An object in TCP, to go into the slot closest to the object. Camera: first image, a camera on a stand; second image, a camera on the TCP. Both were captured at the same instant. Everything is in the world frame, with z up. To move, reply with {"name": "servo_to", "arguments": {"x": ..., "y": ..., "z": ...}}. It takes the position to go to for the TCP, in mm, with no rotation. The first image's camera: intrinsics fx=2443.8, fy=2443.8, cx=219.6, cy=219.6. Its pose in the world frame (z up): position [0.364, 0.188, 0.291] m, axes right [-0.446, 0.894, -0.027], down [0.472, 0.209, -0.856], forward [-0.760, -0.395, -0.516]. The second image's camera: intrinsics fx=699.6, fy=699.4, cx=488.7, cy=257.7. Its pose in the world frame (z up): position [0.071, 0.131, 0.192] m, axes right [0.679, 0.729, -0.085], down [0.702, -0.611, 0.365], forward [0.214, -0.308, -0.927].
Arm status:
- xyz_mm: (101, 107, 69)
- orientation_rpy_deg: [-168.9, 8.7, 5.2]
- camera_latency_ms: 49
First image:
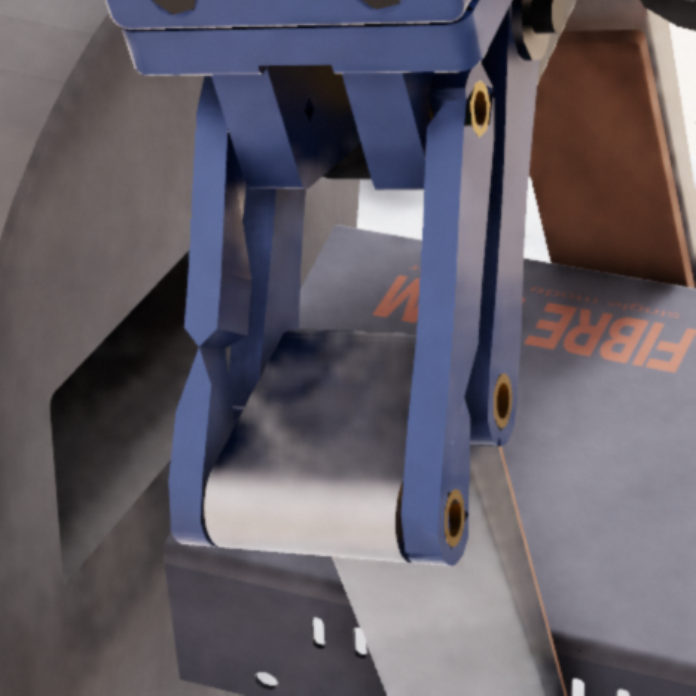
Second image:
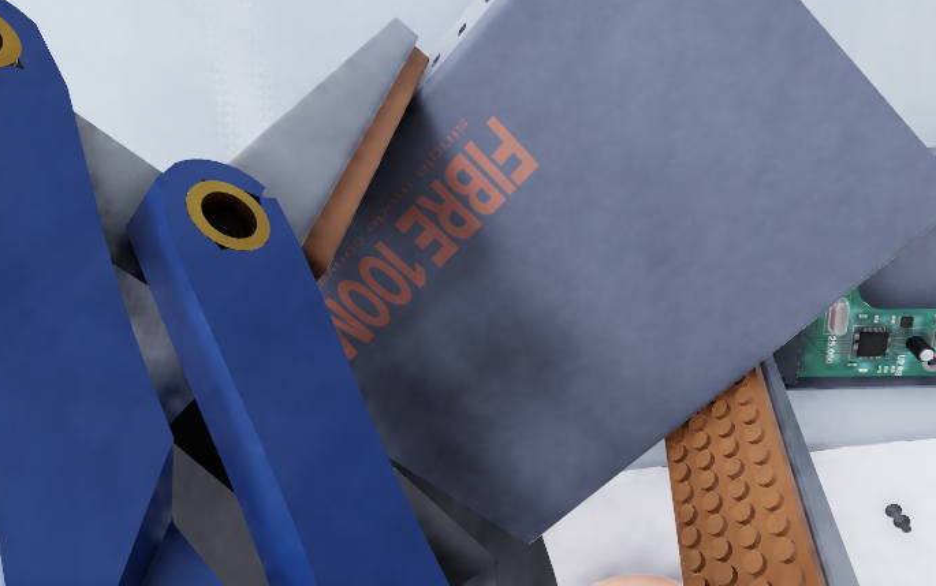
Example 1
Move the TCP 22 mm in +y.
{"name": "servo_to", "arguments": {"x": 101, "y": 129, "z": 69}}
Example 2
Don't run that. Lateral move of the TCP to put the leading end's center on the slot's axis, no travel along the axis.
{"name": "servo_to", "arguments": {"x": 104, "y": 107, "z": 84}}
